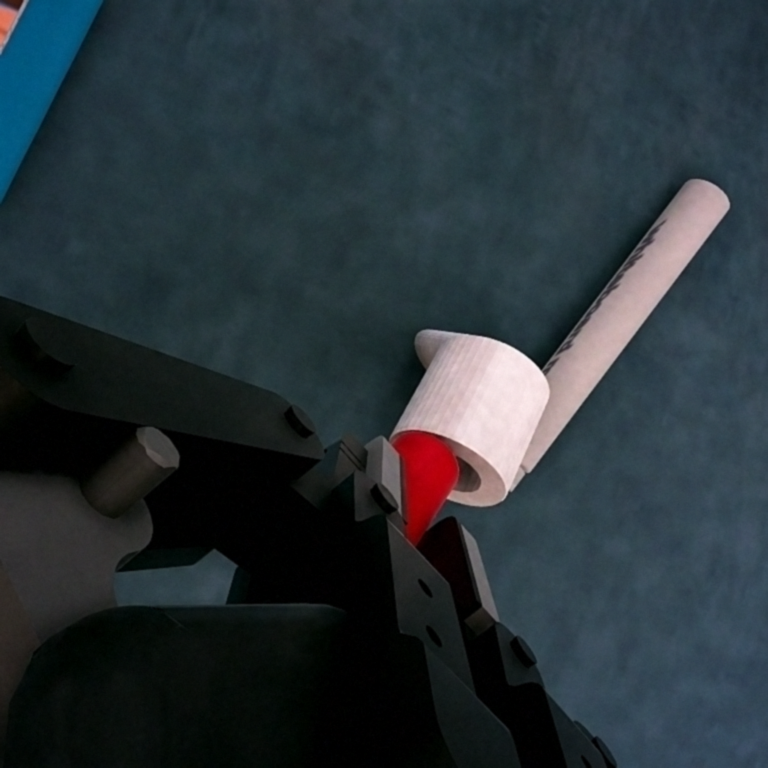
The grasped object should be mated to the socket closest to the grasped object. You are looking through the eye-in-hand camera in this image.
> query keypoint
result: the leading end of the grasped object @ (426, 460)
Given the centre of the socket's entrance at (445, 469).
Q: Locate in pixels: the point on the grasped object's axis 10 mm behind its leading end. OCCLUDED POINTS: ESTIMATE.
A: (407, 486)
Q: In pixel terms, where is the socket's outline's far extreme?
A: (438, 484)
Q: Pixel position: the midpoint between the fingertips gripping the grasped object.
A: (389, 528)
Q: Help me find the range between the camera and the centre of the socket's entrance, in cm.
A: 18.5 cm
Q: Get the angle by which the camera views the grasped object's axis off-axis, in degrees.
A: 45
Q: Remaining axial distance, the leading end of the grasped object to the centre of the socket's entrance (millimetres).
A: 3.0 mm
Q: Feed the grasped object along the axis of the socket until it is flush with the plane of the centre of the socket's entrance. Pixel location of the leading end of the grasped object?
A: (431, 450)
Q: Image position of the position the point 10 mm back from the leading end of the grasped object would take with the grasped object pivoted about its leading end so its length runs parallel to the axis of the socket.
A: (408, 495)
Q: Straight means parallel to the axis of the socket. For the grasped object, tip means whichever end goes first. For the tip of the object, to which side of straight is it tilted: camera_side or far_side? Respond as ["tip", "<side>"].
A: ["tip", "far_side"]
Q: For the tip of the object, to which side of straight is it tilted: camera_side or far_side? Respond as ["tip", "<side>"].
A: ["tip", "far_side"]
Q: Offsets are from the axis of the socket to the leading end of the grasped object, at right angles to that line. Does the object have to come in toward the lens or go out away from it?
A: out
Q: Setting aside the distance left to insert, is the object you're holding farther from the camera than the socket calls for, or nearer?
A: Nearer
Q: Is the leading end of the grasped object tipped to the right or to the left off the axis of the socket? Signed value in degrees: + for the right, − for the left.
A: 6
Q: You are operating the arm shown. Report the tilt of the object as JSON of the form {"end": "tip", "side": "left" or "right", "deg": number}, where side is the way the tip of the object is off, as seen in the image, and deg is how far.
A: {"end": "tip", "side": "right", "deg": 6}
